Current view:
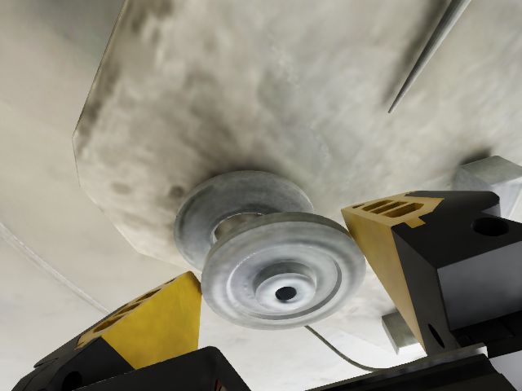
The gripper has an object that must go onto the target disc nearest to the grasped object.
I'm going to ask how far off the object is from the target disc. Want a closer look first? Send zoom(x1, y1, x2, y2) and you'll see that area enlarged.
zoom(120, 70, 430, 380)
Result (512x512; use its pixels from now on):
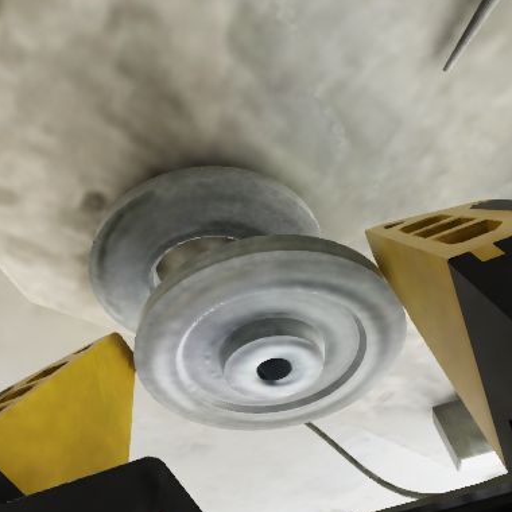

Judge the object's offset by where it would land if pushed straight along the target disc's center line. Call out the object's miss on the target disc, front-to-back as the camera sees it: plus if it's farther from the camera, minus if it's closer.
+7.3 mm

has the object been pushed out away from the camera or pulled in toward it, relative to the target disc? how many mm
pushed out away from the camera, 7.3 mm

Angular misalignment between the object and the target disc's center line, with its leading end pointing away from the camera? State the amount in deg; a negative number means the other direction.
4

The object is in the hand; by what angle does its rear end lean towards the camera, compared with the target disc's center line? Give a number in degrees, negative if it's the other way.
4

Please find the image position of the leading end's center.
[268, 338]

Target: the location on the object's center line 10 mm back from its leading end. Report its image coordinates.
[272, 362]

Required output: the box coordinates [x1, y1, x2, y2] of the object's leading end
[136, 234, 396, 412]

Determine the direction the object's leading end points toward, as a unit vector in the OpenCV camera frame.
[-0.07, -0.53, 0.85]

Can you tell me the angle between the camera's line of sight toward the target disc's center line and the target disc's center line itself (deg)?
47 degrees

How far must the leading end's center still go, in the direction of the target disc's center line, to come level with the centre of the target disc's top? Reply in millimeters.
24.9 mm

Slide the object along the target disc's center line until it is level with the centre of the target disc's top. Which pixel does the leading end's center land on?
[258, 289]

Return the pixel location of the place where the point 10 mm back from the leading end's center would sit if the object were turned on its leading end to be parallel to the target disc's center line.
[273, 363]
